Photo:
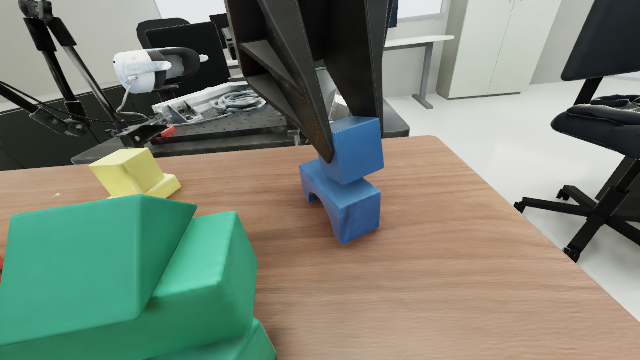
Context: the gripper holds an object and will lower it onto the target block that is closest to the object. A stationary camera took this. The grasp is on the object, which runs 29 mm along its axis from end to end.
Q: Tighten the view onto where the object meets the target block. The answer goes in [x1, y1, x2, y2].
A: [280, 80, 490, 290]
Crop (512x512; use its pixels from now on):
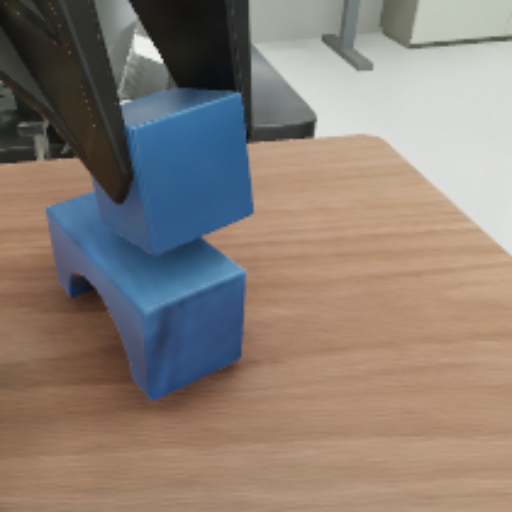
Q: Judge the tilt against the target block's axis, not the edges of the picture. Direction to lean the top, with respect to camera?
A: Toward the camera.
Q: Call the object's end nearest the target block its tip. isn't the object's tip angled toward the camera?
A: yes
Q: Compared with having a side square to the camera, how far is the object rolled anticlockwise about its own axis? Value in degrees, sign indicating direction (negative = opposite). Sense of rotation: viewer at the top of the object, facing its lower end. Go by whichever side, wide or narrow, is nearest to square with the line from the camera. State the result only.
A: 29
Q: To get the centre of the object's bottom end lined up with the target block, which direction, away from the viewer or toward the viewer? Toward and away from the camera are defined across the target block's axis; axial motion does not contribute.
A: away
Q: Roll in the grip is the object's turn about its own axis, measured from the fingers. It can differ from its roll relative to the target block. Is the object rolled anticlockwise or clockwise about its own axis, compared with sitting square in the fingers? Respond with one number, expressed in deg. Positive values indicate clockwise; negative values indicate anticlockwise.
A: -1
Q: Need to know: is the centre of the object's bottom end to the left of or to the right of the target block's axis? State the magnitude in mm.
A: right, 11.0 mm
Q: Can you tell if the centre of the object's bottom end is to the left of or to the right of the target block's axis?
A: right
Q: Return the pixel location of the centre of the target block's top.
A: (133, 233)
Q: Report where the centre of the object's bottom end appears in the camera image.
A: (174, 220)
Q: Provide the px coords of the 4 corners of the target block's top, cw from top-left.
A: (43, 205), (125, 178), (249, 269), (144, 314)
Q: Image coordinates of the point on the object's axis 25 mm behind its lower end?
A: (157, 123)
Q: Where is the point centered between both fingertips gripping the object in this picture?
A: (189, 167)
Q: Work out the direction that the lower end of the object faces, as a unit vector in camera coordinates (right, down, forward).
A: [0.22, 0.89, 0.40]
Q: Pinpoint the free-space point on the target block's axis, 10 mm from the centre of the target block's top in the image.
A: (130, 201)
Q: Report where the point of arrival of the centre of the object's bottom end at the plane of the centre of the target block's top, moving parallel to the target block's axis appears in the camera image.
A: (175, 241)
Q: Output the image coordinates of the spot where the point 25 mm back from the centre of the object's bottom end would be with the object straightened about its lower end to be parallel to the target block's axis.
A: (171, 126)
